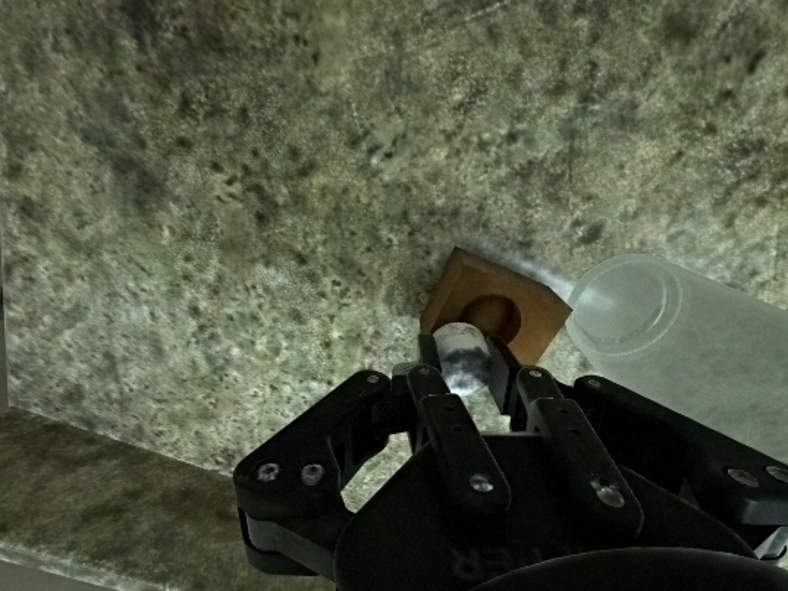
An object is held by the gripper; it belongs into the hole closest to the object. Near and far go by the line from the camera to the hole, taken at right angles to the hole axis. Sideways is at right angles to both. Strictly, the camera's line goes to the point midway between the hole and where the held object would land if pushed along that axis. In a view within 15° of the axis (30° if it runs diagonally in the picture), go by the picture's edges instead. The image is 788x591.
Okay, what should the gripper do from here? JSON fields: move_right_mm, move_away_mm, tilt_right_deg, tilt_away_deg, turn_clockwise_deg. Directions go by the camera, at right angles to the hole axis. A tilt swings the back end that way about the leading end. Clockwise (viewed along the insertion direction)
{"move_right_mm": 18.7, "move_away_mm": -5.2, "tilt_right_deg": 0, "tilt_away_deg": -5, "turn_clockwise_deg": 0}
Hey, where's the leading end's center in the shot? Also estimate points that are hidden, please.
(456, 347)
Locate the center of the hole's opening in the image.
(488, 323)
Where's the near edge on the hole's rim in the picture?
(480, 295)
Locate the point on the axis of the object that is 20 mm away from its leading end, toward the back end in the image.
(462, 371)
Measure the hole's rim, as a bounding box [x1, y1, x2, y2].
[457, 293, 521, 351]
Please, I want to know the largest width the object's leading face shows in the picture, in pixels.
57 px
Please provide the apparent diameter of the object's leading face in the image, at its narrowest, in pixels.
47 px
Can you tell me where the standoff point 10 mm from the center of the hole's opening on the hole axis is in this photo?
(493, 332)
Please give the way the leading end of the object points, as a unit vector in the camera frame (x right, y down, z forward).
[-0.01, -0.49, 0.87]
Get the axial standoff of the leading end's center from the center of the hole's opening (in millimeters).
3.6 mm
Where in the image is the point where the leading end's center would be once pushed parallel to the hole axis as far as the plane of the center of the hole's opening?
(455, 343)
